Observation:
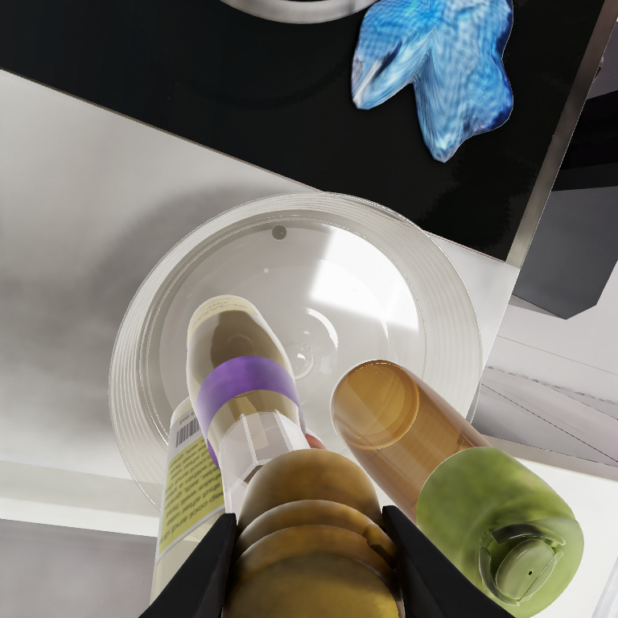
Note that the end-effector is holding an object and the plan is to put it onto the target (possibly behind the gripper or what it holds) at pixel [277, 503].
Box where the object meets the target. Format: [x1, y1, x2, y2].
[200, 328, 490, 618]
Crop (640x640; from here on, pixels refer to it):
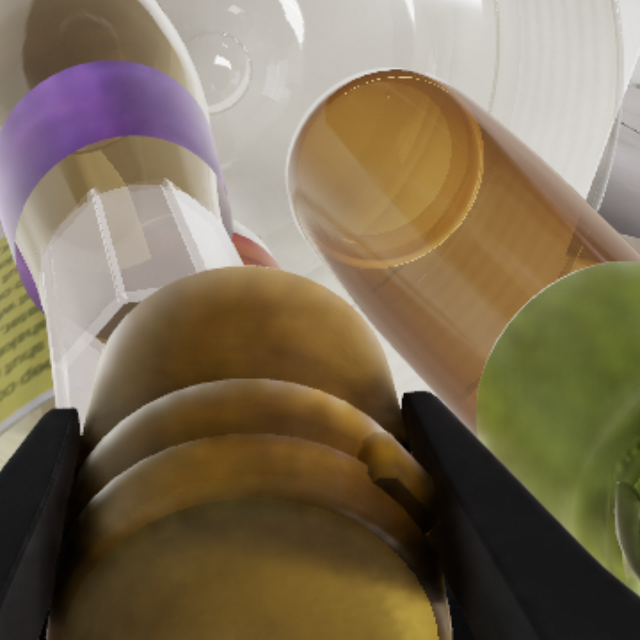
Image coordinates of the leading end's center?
(242, 397)
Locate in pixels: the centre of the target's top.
(170, 387)
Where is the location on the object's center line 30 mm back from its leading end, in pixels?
(249, 628)
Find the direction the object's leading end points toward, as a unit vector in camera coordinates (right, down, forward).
[-0.02, -0.22, 0.98]
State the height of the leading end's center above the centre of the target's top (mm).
7.4 mm
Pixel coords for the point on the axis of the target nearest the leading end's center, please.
(181, 427)
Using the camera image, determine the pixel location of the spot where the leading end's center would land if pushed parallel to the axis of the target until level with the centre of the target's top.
(227, 360)
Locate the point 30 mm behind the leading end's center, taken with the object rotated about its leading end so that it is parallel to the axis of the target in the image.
(329, 613)
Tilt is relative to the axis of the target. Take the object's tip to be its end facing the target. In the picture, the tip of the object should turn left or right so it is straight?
left
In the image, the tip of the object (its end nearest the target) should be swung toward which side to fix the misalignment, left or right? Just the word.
left
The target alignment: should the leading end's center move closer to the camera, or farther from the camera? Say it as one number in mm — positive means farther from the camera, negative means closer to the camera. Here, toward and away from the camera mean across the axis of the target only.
0.5
